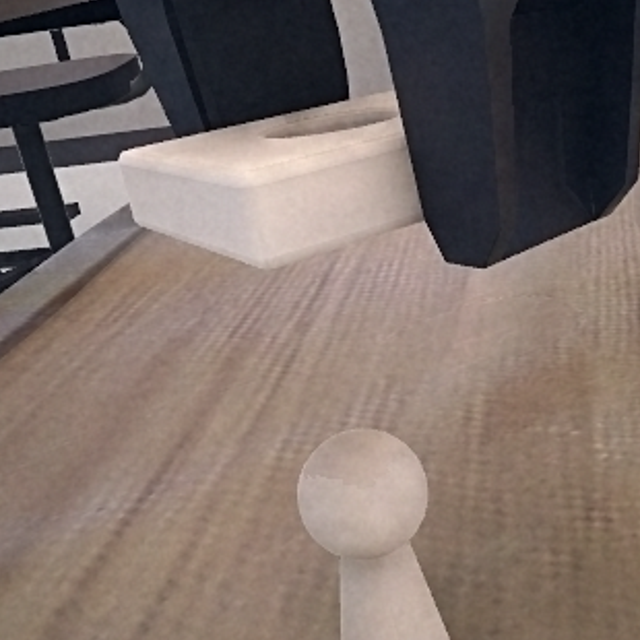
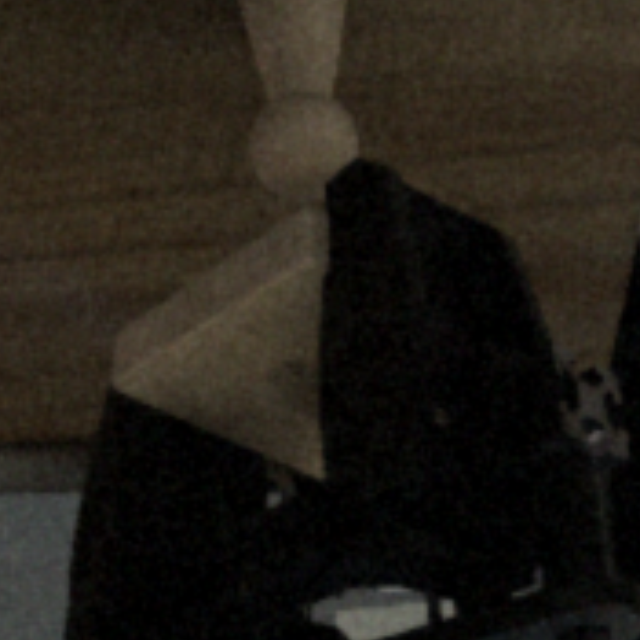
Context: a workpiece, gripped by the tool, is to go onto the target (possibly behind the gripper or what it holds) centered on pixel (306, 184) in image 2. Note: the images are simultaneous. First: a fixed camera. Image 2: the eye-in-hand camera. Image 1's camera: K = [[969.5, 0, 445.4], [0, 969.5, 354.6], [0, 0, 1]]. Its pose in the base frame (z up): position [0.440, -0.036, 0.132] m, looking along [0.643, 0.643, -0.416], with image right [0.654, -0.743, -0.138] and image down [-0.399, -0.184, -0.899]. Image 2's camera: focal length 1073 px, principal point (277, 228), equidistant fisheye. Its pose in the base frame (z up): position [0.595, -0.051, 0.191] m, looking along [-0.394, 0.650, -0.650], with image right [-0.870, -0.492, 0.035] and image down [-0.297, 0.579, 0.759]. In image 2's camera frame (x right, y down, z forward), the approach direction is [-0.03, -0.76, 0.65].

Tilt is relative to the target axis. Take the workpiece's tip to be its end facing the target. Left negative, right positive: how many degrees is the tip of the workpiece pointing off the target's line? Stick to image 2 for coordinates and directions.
3.4°
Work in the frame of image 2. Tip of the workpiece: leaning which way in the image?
Right
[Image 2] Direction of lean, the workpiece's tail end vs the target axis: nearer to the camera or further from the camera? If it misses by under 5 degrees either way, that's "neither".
neither
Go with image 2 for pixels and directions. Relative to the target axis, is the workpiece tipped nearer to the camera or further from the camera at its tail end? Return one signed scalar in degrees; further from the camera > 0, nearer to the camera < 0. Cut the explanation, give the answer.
+1.1
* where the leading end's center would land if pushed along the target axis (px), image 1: (394, 438)
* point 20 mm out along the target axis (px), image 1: (326, 316)
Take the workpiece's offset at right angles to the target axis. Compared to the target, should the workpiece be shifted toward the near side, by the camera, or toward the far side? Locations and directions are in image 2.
Toward the far side, 7 mm.
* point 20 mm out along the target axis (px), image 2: (313, 274)
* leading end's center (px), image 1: (349, 201)
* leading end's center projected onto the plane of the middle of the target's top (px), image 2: (308, 158)
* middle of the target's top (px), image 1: (352, 439)
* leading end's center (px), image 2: (320, 333)
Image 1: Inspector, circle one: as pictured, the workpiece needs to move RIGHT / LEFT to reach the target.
Left
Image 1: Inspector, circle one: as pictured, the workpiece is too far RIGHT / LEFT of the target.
Right
